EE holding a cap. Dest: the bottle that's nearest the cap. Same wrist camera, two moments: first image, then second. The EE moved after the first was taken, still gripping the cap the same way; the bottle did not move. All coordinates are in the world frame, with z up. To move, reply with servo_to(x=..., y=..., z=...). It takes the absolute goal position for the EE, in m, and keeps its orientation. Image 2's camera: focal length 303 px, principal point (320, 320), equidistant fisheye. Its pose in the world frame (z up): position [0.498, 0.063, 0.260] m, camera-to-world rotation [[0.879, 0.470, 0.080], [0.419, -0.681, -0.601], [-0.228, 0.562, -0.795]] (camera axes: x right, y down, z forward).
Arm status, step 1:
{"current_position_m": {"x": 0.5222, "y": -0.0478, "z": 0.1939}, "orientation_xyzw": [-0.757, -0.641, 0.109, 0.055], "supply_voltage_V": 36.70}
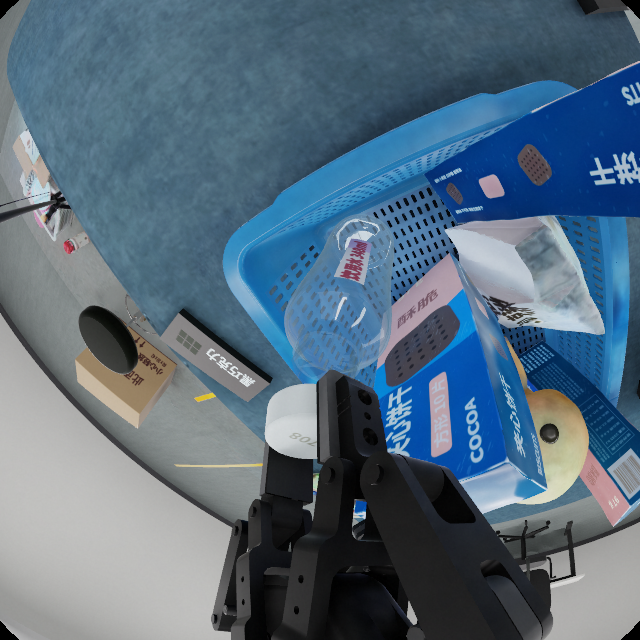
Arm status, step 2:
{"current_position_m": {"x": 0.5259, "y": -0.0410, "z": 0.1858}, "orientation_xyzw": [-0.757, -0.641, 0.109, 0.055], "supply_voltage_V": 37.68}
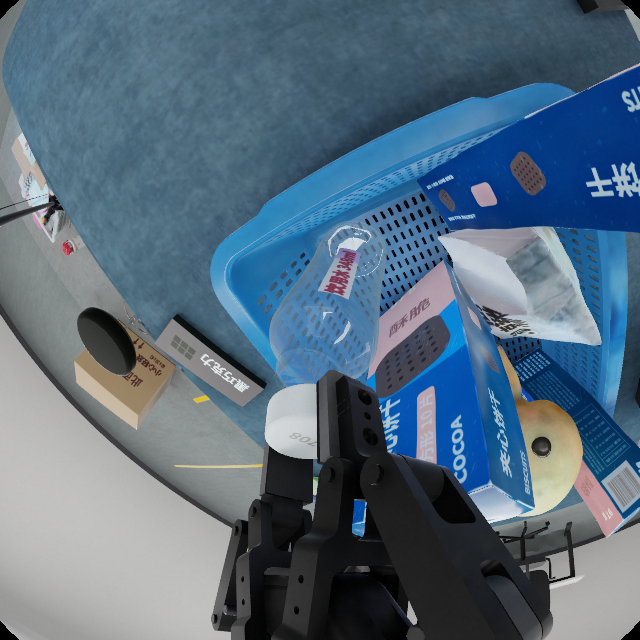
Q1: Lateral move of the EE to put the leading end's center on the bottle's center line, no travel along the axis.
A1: servo_to(x=0.5212, y=-0.0422, z=0.1858)

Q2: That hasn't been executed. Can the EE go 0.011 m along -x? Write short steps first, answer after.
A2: Now at {"x": 0.5259, "y": -0.0410, "z": 0.1858}
Move by {"x": -0.0110, "y": 0.0000, "z": 0.0000}
x: 0.5259 - 0.0110 = 0.5149
y: -0.0410 + 0.0000 = -0.0410
z: 0.1858 + 0.0000 = 0.1858
=> servo_to(x=0.5149, y=-0.0410, z=0.1858)

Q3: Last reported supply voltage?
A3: 37.68 V
